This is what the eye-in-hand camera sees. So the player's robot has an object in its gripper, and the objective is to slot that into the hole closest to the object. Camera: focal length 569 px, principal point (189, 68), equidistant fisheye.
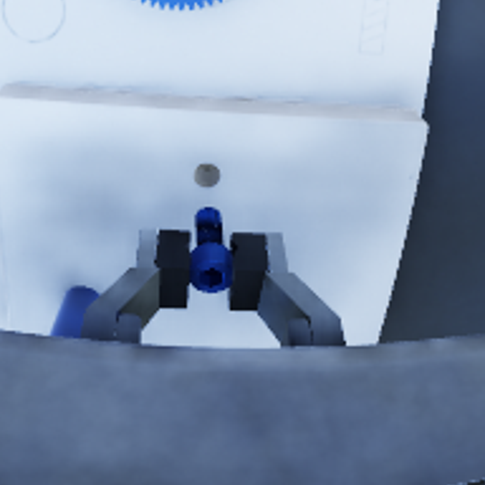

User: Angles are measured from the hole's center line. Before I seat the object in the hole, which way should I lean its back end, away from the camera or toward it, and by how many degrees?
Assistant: Toward the camera, by 10 degrees.

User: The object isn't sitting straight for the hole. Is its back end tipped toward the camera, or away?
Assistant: Away

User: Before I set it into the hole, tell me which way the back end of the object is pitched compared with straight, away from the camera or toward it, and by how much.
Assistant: Away from the camera by 10°

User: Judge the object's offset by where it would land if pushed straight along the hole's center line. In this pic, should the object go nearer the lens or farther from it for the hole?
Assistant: Nearer
